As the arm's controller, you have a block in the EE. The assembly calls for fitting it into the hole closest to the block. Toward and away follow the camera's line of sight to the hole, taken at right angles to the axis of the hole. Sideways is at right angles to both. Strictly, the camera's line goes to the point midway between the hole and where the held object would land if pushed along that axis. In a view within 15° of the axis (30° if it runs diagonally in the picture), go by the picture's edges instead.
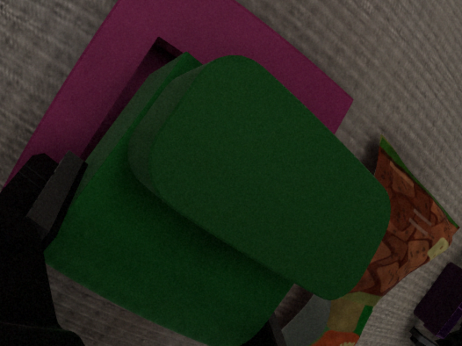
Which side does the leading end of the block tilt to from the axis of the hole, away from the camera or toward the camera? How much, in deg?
away, 7°

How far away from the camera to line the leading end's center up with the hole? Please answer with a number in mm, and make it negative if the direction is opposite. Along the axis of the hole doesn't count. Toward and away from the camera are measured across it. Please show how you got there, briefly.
Leading end at x=169, y=204, hole at x=183, y=160
Gap along the axis ≈ 12.8 mm
Pushed straight in, it lands at x=164, y=190
Its miss has a component of 18.5 px away from the camera
Scale that way ≈ 2.5 px/mm
Offset = 18.5 / 2.5 = 7.4 mm
Final answer: -7.4

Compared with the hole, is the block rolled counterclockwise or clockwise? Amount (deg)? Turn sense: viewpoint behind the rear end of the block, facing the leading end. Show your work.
Across its leading end, its midline runs from x=115, y=276 to x=221, y=129
Matched to the hole, that would run from x=122, y=279 to x=215, y=125
So it's rolled about 5° clockwise
Final answer: clockwise, 5°

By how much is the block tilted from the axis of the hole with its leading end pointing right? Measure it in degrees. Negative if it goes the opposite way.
-11

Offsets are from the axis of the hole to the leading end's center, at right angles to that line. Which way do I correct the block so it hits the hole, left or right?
right

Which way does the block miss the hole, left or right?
left
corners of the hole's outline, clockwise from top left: x=158, y=35, x=293, y=131, x=201, y=260, x=61, y=186
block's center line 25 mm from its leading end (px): x=195, y=225
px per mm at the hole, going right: 2.7
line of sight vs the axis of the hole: 20°
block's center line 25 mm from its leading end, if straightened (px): x=183, y=241
